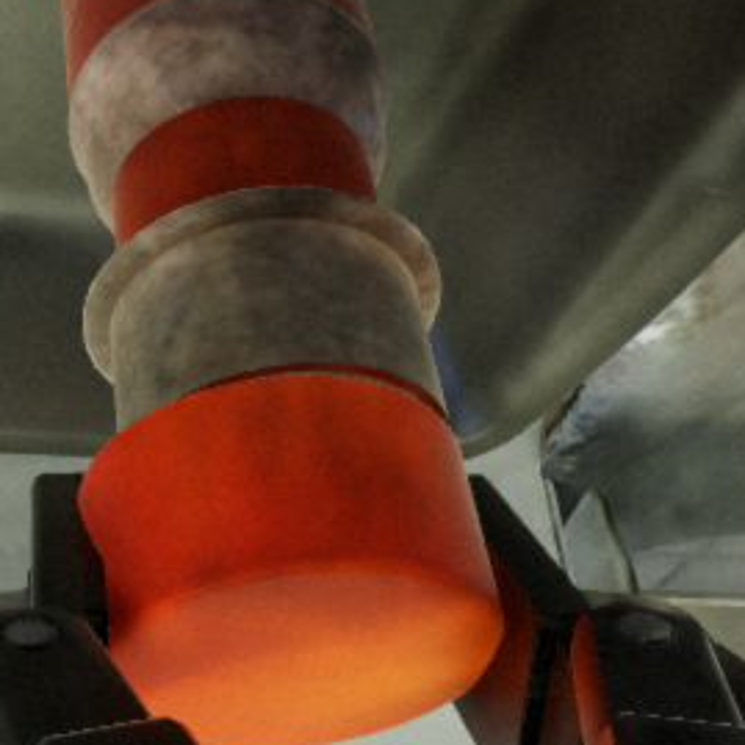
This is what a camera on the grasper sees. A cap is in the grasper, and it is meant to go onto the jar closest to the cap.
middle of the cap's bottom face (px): (268, 490)
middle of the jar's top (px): (286, 464)
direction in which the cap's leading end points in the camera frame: [-0.07, -0.80, 0.59]
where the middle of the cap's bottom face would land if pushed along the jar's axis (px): (262, 457)
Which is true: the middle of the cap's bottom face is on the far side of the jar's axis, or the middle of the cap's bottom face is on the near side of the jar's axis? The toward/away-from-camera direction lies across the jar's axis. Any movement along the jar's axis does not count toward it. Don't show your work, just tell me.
near side
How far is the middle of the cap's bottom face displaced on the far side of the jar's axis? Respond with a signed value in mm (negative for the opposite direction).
-2.4
